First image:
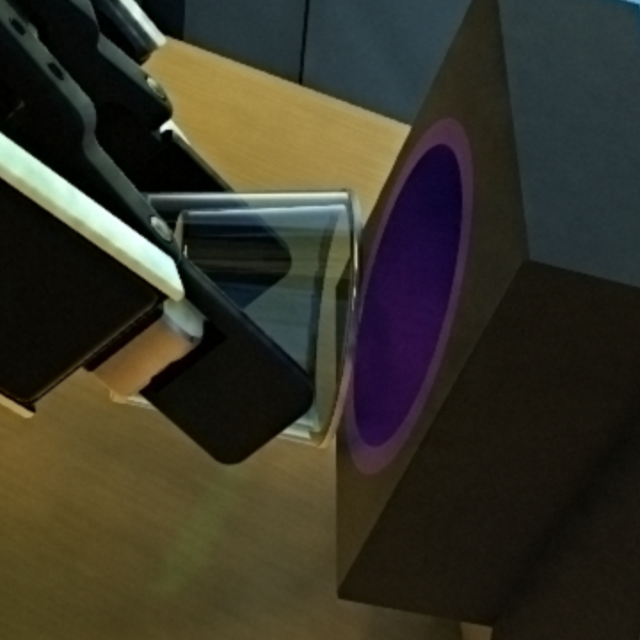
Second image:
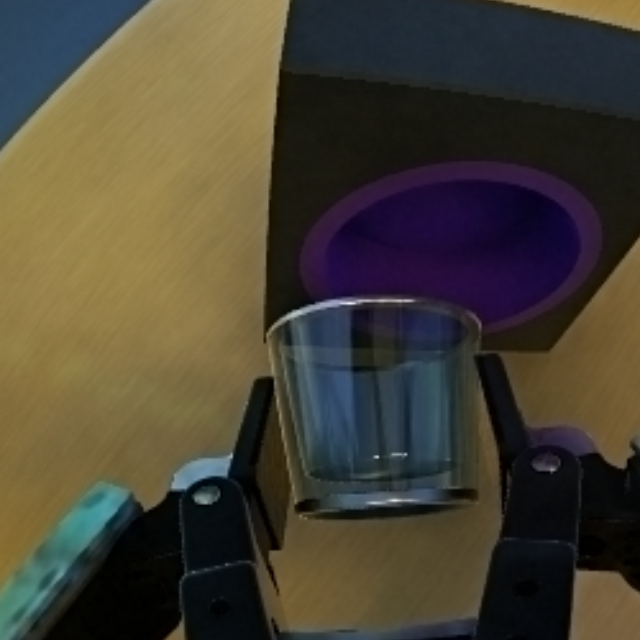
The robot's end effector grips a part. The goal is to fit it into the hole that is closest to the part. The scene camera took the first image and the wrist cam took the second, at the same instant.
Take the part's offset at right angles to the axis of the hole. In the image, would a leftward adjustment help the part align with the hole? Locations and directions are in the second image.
No
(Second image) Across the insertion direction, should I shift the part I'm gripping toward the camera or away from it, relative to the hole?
I should shift it toward the camera.
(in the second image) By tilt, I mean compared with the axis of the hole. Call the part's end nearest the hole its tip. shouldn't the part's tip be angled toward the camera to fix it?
no
